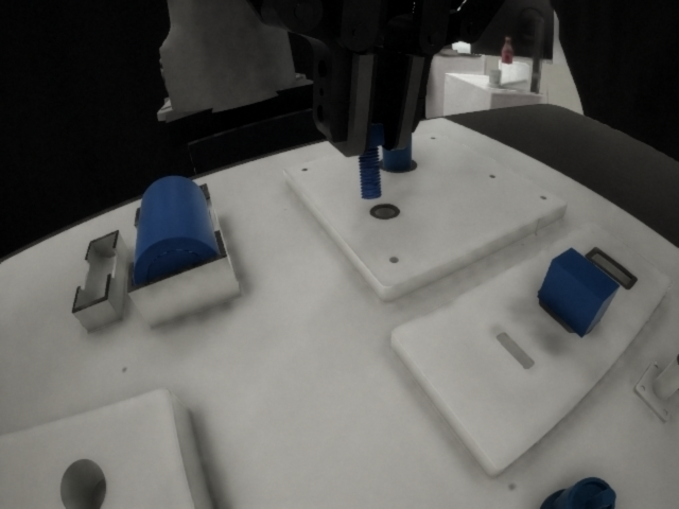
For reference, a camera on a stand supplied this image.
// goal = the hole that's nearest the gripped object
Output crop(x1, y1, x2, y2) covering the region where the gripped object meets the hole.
crop(310, 150, 430, 270)
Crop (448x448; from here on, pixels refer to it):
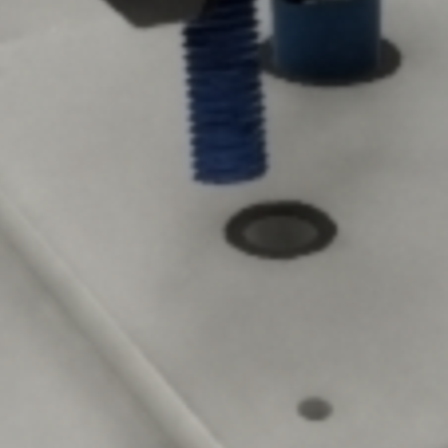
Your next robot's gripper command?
Swing the gripped object's rear end 16° nearer to the camera, pivoting on its bottom. Move the gripped object 5 mm to the right and 7 mm further from the camera. Then slide it straight in.
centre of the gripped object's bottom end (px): (230, 175)
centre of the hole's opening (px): (280, 229)
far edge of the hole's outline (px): (279, 209)
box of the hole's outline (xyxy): [242, 209, 318, 249]
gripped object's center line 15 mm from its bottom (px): (221, 37)
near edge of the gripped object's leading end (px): (229, 185)
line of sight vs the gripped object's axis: 76°
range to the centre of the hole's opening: 14.7 cm
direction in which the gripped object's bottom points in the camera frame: [0.09, 0.92, 0.39]
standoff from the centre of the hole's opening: 11 mm
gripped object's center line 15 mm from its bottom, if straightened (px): (225, 47)
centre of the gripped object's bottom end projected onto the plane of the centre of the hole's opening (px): (233, 263)
